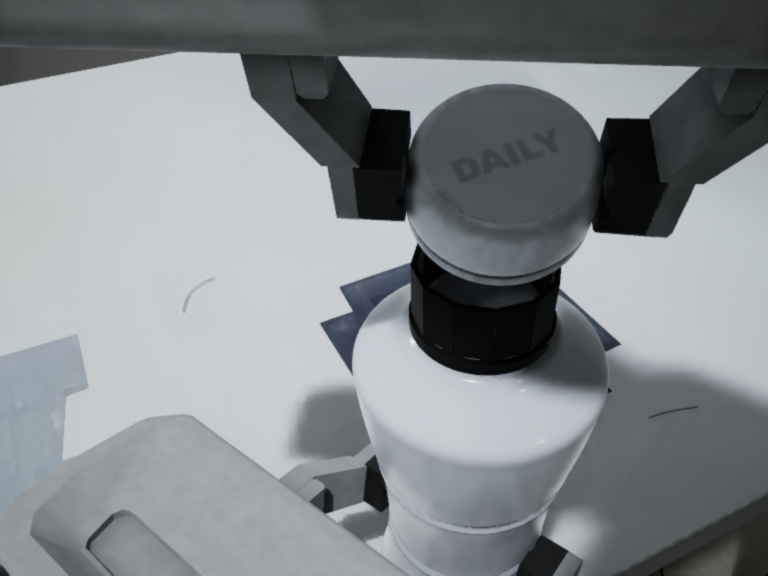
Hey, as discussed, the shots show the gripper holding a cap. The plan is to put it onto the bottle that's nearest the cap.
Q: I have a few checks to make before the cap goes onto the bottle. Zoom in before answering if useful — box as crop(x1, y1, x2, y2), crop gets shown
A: crop(360, 80, 660, 380)
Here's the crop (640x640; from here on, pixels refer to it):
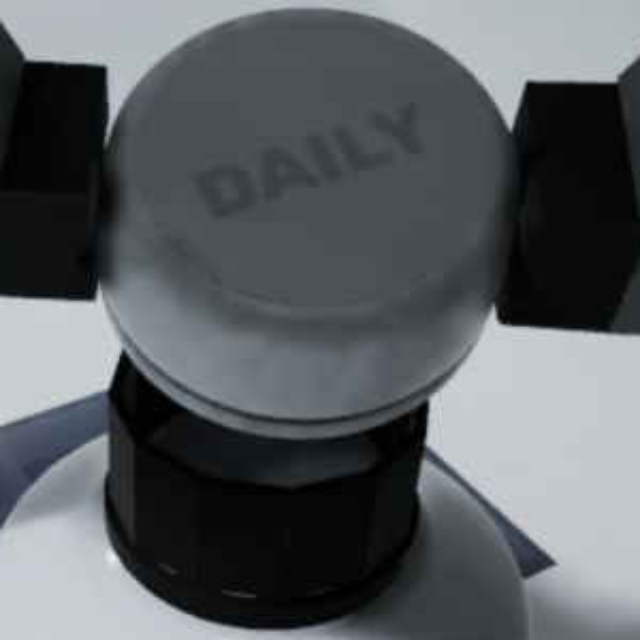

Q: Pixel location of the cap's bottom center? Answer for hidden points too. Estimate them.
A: x=292, y=266

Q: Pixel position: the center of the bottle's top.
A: x=269, y=386

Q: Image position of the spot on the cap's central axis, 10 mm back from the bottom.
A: x=301, y=210

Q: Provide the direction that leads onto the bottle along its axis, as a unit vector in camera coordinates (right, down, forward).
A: [0.04, 0.75, 0.66]

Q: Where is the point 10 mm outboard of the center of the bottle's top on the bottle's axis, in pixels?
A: x=275, y=310

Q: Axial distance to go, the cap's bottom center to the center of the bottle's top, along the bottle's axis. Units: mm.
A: 12.4 mm

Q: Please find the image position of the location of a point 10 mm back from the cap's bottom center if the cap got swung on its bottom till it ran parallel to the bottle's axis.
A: x=300, y=182

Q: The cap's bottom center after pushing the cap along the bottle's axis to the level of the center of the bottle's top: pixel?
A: x=283, y=361

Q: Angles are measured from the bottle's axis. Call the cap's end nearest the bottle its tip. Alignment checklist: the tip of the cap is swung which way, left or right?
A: left

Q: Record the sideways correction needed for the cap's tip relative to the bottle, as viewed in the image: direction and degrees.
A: Right, 2°

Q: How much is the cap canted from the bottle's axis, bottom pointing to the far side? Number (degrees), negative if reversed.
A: 23

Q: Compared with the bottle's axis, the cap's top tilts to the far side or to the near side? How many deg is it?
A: 23 deg to the near side

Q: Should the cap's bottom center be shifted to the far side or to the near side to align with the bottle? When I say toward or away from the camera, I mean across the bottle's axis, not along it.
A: Near side

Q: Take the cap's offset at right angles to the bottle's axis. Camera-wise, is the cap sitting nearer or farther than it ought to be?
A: farther
